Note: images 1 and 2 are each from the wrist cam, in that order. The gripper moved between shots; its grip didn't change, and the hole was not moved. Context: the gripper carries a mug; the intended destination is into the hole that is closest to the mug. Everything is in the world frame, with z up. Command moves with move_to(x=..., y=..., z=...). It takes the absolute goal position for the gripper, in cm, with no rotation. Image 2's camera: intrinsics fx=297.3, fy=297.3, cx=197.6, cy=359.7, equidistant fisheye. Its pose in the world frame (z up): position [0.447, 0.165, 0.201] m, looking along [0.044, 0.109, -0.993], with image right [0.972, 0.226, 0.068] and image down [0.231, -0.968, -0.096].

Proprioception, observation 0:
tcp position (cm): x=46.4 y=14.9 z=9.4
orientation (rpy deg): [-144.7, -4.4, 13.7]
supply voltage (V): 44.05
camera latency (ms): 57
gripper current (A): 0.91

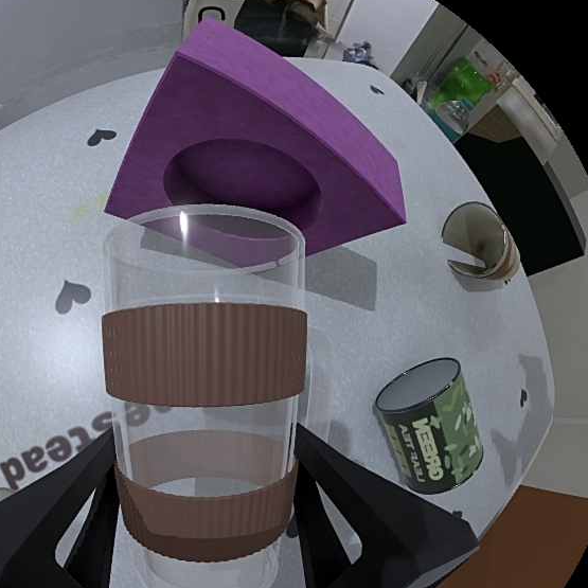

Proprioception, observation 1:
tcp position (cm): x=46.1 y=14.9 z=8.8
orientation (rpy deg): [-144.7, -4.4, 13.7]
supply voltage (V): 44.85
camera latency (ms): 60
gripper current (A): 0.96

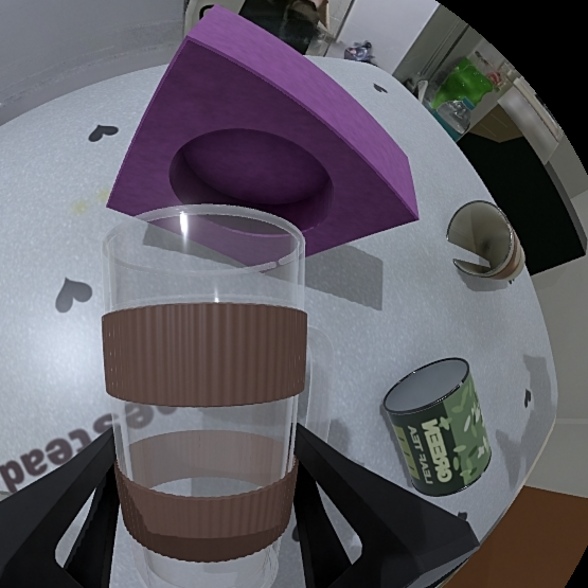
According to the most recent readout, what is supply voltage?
44.85 V
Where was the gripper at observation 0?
x=46.4 y=14.9 z=9.4
